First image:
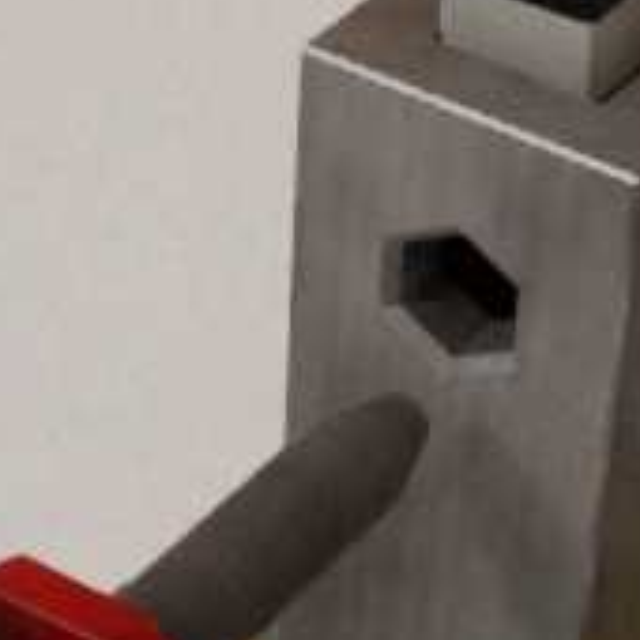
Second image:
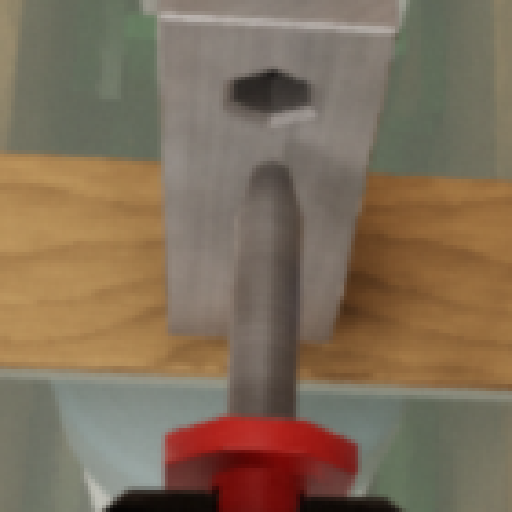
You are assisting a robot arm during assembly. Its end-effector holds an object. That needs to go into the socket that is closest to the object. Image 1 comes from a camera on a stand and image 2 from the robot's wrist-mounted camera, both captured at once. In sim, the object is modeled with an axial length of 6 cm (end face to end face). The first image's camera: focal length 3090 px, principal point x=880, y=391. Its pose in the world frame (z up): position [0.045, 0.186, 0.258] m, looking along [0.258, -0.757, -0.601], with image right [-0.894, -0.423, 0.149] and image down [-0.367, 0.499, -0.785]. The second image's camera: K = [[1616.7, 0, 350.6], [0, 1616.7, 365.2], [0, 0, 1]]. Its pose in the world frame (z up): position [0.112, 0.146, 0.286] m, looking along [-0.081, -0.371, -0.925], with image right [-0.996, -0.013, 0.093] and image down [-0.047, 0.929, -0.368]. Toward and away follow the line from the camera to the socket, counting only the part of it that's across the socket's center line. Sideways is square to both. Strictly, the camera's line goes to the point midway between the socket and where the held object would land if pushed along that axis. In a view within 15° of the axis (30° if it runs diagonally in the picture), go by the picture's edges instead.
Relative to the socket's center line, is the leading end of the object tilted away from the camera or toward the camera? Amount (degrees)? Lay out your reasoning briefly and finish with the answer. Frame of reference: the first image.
If it were straight, the object would be seen about 47° from end-on
It's seen about 47° from end-on
Its back end leans 47 - 47 = 0°
So: 0°
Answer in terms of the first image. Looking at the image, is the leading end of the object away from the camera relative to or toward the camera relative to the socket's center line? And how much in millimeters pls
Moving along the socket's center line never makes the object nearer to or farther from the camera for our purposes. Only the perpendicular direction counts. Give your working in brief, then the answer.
The first image: leading end at x=404, y=417, socket at x=450, y=303
The second image: leading end at x=271, y=168, socket at x=271, y=98
Let g be the gap along the axis, d the offset away from the first image's camera, and s the offset downward in the first image
s ≈ 2.8 mm
In the first image it looks 5.8 mm out along the axis: 0.71 g + 0.7 d - 0.01 s = 5.8
In the second image it looks 0.2 mm across the axis (right is positive): -0.56 d + 0.83 s = 0.2
Solving: g = 4.5 mm, d = 3.8 mm
So: Away, 3.8 mm
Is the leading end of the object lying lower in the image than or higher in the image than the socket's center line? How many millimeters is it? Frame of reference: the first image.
Lower, 2.8 mm
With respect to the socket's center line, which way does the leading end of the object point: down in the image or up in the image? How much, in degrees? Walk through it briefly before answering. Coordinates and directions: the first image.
Leading end at x=404, y=417
20 mm back along its center line: x=175, y=627
If it were straight, that would be at x=176, y=631
The difference has a component of 4.0 px up in the image
At about 21.23 px/mm, that's 4.0 / 21.23 = 0.2 mm
Its back end leans asin(0.2 / 20) = 1° that way, so its leading end points down in the image
So: Down, 1°
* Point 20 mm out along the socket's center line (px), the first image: x=228, y=503
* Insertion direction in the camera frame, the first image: [0.42, -0.50, 0.76]
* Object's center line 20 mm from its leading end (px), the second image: x=263, y=372
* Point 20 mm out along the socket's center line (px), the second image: x=264, y=304
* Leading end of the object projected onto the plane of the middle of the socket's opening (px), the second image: x=272, y=125
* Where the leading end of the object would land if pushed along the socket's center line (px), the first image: x=450, y=375
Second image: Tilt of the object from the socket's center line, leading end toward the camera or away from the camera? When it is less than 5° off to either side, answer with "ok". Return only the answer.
ok
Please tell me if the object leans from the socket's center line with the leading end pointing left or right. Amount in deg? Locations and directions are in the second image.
0°
